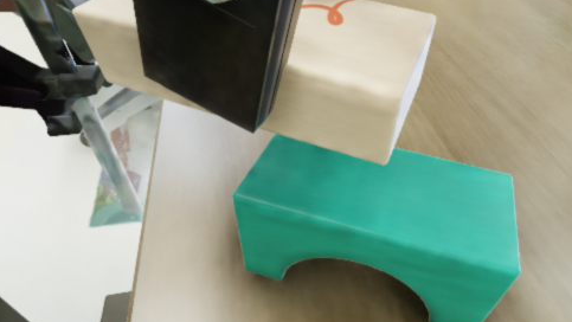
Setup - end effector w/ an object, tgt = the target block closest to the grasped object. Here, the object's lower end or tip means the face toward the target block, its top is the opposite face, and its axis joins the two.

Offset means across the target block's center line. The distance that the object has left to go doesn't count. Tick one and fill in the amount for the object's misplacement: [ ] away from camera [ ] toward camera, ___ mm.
Away from camera, 11.8 mm

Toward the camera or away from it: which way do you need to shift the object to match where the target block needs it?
Toward

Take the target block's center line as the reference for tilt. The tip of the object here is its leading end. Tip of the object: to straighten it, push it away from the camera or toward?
Toward

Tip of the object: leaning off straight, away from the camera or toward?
Away

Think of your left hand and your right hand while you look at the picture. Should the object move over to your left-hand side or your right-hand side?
It should move over to the right-hand side.

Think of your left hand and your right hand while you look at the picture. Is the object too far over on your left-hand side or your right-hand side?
It's too far over on the left-hand side.

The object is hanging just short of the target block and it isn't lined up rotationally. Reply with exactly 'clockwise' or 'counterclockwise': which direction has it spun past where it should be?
clockwise

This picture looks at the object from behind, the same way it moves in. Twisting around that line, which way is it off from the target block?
Clockwise.

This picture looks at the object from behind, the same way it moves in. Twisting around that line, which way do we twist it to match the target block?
Counterclockwise.
